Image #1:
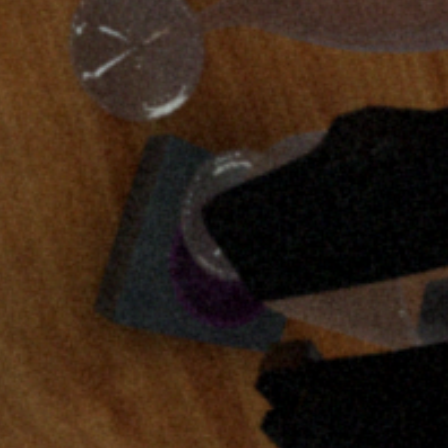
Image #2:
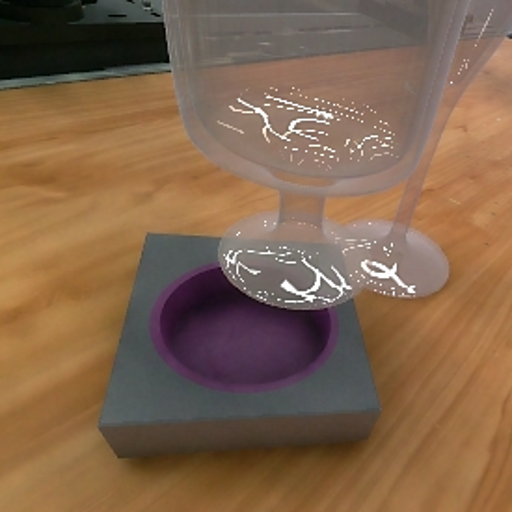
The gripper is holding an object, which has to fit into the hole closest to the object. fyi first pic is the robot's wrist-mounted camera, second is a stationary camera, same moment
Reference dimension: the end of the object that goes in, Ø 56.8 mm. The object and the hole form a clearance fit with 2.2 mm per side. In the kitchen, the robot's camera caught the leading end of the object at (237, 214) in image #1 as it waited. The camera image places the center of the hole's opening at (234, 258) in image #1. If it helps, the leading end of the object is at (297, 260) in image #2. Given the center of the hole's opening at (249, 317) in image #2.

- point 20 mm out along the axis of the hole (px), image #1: (260, 264)
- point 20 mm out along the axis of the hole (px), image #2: (249, 275)
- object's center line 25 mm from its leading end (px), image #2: (302, 198)
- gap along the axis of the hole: 0.0151 m
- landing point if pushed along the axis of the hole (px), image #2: (294, 289)
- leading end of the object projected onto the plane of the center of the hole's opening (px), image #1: (217, 212)
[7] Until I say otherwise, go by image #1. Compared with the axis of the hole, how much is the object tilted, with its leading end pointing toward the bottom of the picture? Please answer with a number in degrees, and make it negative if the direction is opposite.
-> -0.9
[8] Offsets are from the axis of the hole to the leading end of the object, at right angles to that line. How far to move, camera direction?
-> 13.7 mm away from the camera.
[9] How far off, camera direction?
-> 13.7 mm too close to the camera.
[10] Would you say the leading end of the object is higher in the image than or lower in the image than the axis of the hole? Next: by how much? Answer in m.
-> 0.0195 m higher
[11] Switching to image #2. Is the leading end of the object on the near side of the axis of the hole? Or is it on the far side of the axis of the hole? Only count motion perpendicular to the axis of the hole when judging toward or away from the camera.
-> far side
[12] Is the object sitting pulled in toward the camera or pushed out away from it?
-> Pushed out away from the camera, 17.1 mm.
